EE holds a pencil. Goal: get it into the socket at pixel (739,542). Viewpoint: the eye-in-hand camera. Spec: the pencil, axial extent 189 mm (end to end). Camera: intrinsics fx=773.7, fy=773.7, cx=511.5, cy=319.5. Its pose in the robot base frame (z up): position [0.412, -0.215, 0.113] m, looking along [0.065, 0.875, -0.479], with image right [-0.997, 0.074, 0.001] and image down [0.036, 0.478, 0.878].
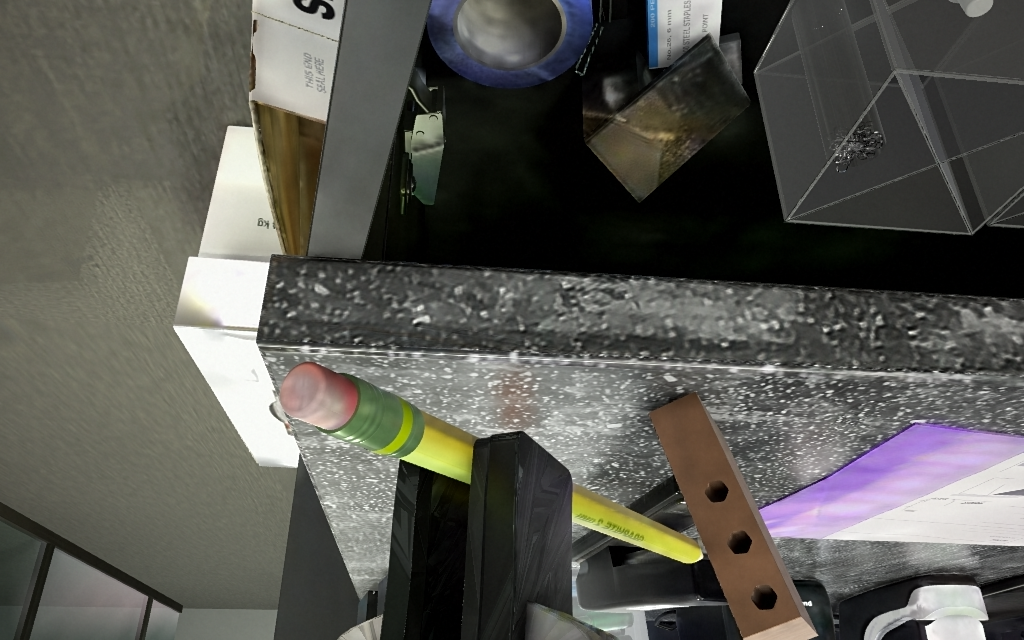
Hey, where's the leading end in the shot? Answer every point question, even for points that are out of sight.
(703, 557)

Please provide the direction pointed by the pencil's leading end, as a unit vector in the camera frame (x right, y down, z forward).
[0.45, 0.36, 0.82]

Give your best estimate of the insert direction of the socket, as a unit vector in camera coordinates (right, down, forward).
[0.42, 0.44, 0.80]

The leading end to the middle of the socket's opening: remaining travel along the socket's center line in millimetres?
Hard to tell from nearly end-on: about 0 to 27 mm. A look from the side would settle it.

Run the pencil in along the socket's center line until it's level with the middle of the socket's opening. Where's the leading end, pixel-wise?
(710, 563)

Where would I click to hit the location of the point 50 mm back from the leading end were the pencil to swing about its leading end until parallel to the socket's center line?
(661, 521)

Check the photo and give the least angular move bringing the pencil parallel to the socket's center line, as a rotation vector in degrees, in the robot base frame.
[4, 2, -2]

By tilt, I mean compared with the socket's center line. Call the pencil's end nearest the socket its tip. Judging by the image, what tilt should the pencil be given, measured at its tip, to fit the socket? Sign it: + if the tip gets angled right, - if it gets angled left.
-2°

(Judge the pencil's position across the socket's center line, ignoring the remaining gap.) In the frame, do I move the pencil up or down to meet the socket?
up

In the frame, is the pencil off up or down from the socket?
down

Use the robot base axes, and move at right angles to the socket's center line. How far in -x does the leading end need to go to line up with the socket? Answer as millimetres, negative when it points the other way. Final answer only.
9.6

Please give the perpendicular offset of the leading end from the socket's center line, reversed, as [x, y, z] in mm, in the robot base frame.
[-9.6, -3.5, -5.9]

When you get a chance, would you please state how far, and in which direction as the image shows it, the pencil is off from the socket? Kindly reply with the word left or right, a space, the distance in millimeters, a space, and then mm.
left 10.2 mm

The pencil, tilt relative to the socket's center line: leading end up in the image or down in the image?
Up

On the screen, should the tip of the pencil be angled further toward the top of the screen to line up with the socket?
No
